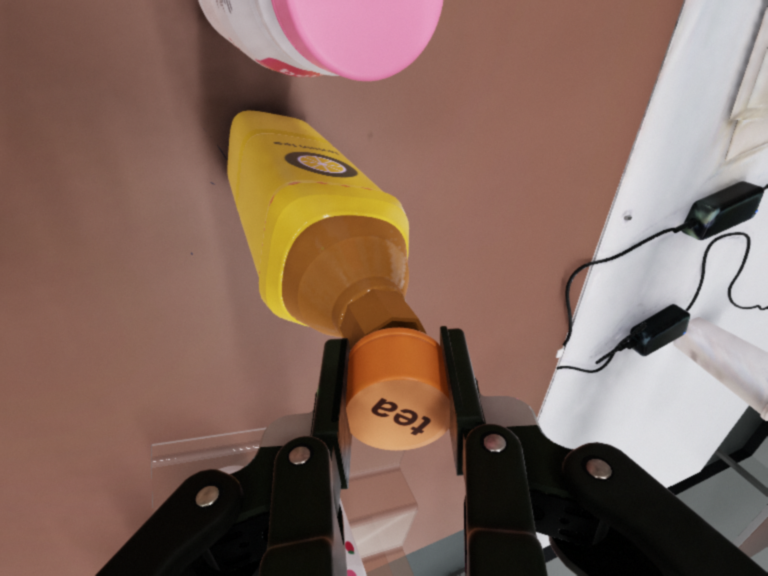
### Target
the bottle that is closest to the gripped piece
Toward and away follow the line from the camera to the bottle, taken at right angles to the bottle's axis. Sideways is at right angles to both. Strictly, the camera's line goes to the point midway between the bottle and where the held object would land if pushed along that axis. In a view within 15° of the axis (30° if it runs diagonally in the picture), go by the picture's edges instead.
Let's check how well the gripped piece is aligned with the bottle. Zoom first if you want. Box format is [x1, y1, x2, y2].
[320, 270, 500, 450]
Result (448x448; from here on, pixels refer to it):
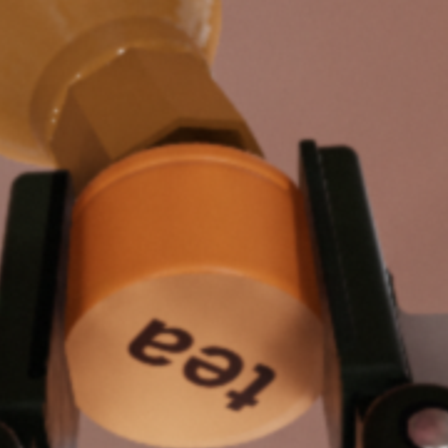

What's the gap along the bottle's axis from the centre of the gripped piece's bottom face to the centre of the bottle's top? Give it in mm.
6.4 mm

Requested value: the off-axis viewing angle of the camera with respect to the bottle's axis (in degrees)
48

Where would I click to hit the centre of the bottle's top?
(181, 194)

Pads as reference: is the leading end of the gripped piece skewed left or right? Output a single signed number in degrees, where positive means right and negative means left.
0

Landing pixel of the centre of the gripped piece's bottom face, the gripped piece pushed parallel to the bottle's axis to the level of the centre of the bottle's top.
(169, 200)

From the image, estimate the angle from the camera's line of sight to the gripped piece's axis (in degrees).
45

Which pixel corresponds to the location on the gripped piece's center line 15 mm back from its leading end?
(194, 326)

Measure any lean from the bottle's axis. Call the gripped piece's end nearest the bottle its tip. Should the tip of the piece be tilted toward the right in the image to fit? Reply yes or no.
no
